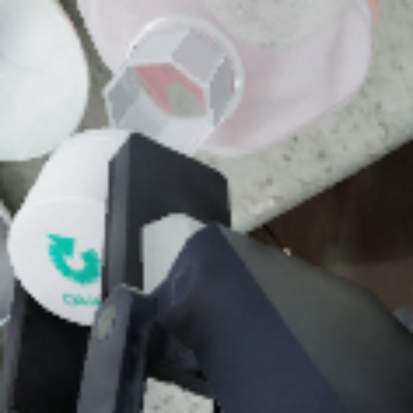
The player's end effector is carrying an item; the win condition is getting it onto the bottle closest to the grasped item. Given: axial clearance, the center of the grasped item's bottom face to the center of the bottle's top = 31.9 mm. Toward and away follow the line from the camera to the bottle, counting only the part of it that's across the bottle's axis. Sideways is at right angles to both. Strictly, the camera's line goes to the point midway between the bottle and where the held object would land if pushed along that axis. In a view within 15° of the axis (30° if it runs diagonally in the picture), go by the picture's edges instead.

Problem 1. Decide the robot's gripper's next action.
Move the item 3.8 mm to the left and 3.3 mm nearer to the camera. Then guide it straight on.
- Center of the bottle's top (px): (158, 109)
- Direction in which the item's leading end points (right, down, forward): [0.36, -0.39, 0.85]
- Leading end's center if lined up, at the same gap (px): (112, 177)
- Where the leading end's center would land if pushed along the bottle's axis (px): (165, 128)
